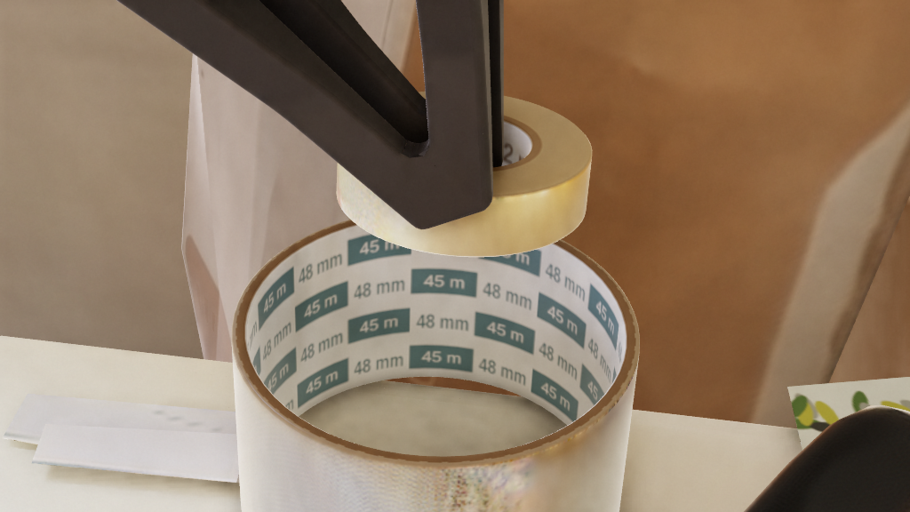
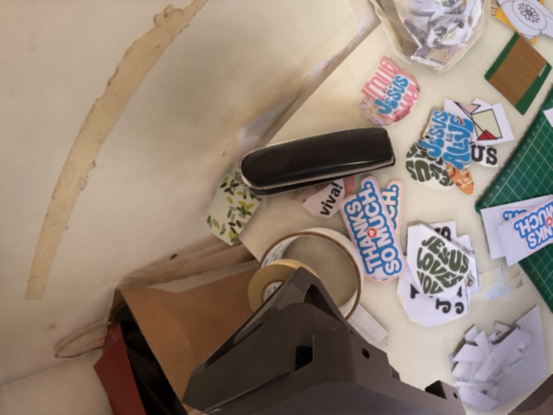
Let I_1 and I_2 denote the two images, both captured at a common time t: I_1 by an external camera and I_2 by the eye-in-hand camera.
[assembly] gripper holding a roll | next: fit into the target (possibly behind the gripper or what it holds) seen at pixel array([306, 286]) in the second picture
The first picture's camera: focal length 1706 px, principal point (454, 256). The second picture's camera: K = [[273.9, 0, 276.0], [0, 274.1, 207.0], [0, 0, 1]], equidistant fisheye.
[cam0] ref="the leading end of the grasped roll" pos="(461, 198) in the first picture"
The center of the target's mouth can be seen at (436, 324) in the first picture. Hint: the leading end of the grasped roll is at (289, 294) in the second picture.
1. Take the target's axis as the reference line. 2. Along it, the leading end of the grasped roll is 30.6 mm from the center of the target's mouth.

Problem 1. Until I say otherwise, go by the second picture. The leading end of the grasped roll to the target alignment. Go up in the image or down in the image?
Down
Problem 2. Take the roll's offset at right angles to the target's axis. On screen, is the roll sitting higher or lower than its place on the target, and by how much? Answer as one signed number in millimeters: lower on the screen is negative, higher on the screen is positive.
+2 mm
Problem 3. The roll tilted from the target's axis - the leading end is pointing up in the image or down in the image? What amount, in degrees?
Up, 6 degrees
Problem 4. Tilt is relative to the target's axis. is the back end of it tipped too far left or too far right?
left
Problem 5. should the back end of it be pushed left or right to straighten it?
right
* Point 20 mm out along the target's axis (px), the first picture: (439, 243)
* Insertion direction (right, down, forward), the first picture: [-0.03, 0.80, 0.59]
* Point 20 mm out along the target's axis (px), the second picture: (299, 293)
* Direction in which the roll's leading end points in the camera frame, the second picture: [0.44, -0.08, 0.89]
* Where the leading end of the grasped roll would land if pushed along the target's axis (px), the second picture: (302, 282)
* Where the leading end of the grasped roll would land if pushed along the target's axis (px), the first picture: (455, 325)
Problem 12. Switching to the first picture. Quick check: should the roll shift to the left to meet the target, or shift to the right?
It should shift to the left.
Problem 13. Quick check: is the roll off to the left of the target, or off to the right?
It's off to the right.
